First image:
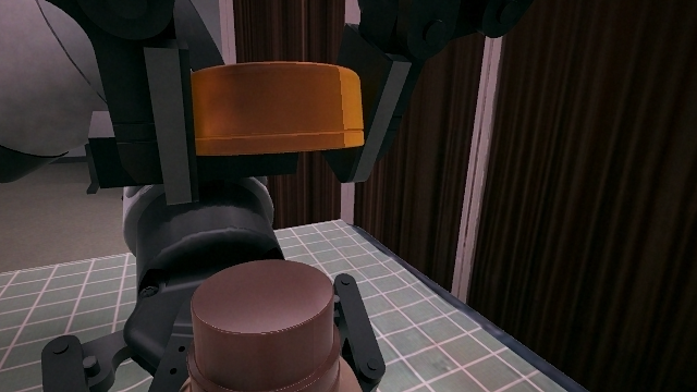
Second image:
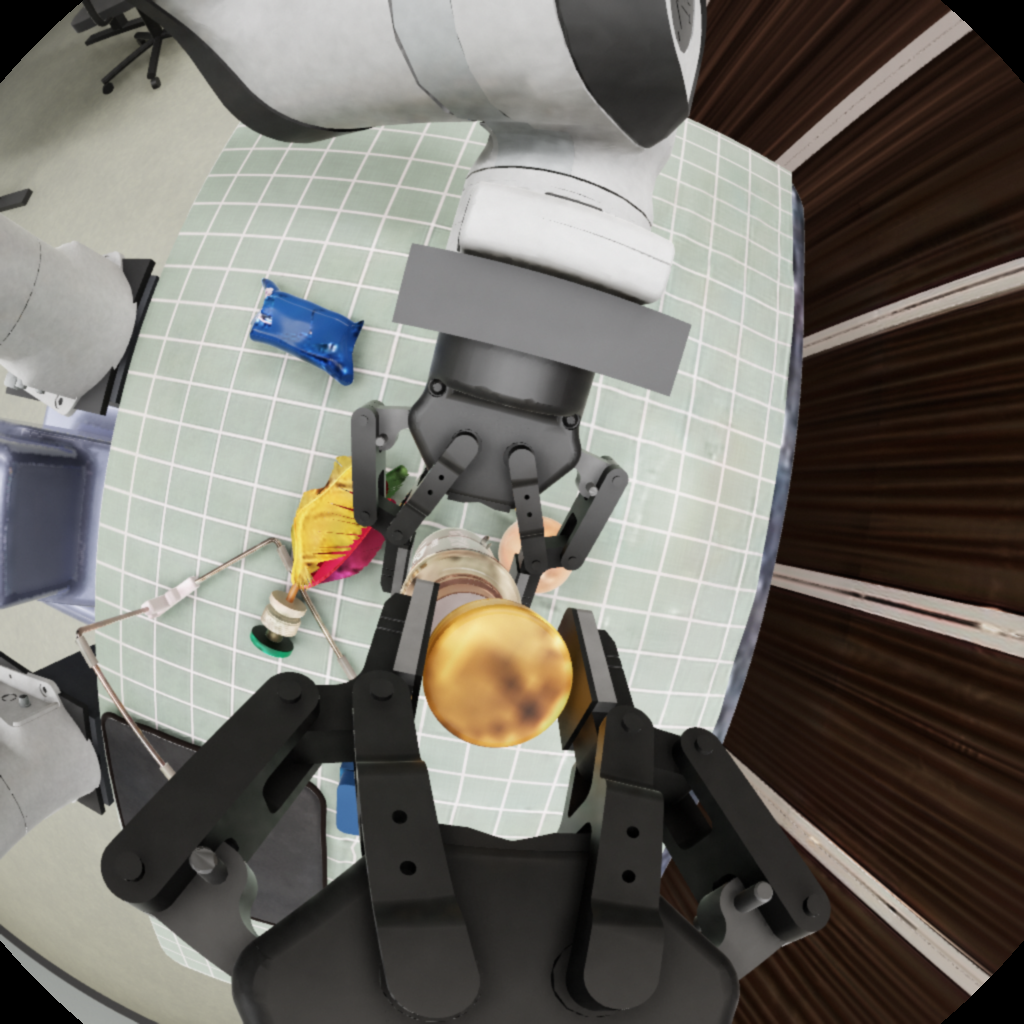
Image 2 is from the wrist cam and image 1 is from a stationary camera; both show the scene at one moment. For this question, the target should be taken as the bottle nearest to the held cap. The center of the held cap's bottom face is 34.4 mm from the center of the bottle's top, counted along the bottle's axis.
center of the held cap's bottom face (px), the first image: (281,148)
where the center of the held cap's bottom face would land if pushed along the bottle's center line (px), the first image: (284,277)
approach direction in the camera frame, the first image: [-0.03, 0.96, 0.29]
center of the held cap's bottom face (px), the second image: (492,665)
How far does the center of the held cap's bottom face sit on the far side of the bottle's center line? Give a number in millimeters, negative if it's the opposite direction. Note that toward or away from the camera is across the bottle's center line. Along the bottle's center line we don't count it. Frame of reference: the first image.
5
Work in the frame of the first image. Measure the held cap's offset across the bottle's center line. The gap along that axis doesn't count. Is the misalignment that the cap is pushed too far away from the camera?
Yes
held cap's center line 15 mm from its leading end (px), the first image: (275,83)
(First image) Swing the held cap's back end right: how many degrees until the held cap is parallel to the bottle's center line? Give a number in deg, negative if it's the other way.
2.9
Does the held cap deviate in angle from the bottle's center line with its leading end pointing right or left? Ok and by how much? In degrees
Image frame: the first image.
right, 2.9 degrees
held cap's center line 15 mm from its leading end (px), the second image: (499,679)
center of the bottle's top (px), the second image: (464,638)
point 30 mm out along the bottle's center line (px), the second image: (468,668)
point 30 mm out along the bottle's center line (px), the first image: (260,172)
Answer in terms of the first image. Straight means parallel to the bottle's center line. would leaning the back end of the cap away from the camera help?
no
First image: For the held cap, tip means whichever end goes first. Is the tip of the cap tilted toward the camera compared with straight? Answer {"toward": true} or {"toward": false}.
{"toward": true}
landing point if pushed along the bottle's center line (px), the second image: (483,631)
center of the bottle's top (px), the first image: (265,289)
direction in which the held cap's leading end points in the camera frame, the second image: [-0.15, 0.10, 0.98]
